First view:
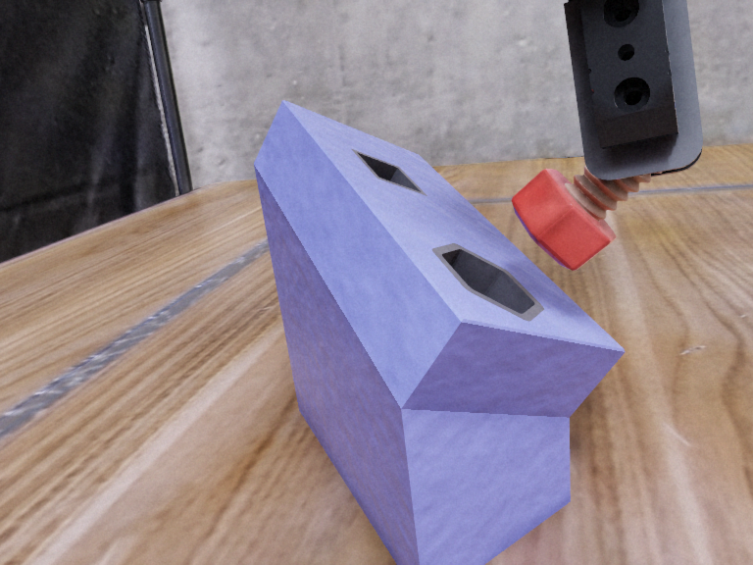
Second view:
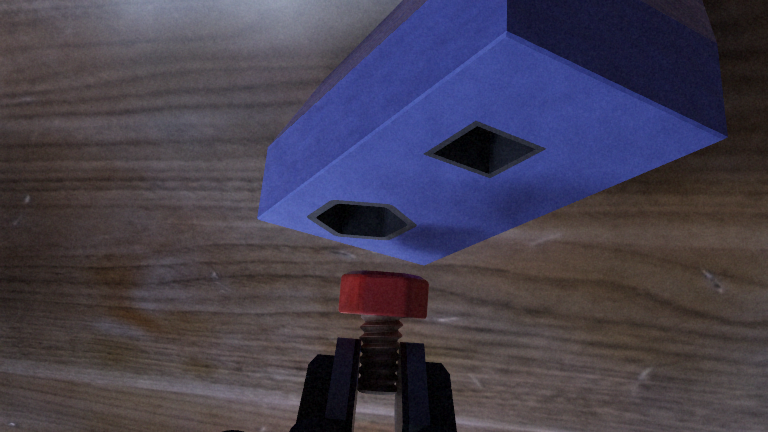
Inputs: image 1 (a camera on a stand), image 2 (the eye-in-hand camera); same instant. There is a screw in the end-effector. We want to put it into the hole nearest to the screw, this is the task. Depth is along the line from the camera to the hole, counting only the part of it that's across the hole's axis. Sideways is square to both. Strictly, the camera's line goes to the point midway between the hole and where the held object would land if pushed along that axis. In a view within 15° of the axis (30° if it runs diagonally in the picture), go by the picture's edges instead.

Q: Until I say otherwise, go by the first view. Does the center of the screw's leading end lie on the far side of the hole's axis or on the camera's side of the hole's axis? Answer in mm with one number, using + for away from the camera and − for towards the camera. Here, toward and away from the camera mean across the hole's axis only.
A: 7.5

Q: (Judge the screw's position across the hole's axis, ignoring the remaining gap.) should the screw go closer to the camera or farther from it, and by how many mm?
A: closer to the camera, 7.5 mm

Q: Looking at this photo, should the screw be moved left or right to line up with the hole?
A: It should be moved left.

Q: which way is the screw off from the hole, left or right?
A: right

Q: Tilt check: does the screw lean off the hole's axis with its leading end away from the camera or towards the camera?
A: away

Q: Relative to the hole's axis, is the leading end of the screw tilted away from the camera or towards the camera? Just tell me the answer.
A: away
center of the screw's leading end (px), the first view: [542, 236]
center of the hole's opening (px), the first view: [489, 279]
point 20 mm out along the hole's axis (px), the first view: [537, 209]
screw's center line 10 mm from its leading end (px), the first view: [575, 208]
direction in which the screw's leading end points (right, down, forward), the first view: [-0.65, 0.62, 0.45]
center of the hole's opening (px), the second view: [361, 221]
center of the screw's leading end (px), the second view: [385, 273]
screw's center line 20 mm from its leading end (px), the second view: [380, 344]
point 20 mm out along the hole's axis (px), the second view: [355, 287]
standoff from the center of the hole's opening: 14.1 mm
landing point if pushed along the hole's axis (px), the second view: [389, 227]
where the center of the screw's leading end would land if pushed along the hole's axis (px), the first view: [509, 282]

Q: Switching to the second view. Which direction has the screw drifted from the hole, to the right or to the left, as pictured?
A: It has drifted to the right.

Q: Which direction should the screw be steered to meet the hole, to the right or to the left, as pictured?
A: It should be steered to the left.
